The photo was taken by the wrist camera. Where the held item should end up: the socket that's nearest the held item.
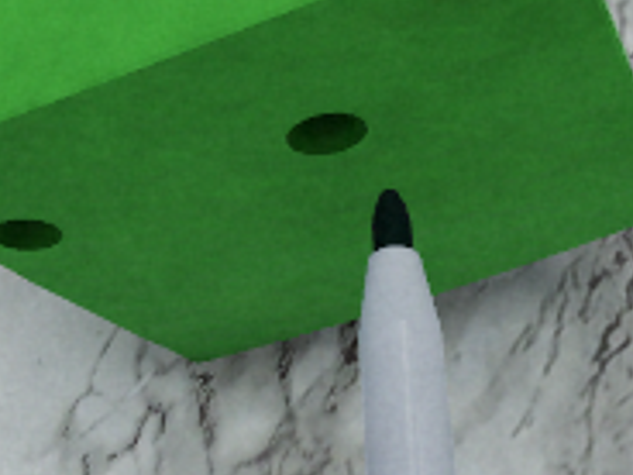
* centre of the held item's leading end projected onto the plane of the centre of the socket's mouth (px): (374, 120)
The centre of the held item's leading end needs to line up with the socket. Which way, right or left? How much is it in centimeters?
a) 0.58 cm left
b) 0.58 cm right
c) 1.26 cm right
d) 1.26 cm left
a
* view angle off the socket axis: 60°
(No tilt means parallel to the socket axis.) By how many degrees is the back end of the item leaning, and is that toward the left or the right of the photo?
7°, toward the left.
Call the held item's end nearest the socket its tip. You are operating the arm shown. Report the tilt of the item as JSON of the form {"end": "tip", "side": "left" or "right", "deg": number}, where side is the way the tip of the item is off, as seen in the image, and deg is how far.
{"end": "tip", "side": "right", "deg": 7}
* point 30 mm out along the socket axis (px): (372, 373)
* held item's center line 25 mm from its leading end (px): (404, 396)
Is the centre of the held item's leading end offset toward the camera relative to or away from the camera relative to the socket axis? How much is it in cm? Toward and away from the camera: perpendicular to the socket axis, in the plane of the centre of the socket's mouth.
toward, 0.13 cm
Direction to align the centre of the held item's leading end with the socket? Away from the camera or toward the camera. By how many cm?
away, 0.13 cm
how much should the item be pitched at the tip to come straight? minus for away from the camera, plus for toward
+4°
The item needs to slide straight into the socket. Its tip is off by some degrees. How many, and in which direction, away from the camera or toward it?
4 degrees, away from the camera.
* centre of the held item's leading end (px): (388, 188)
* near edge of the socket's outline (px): (322, 114)
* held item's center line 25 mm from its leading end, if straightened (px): (434, 396)
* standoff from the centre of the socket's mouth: 0.92 cm
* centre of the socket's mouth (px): (327, 134)
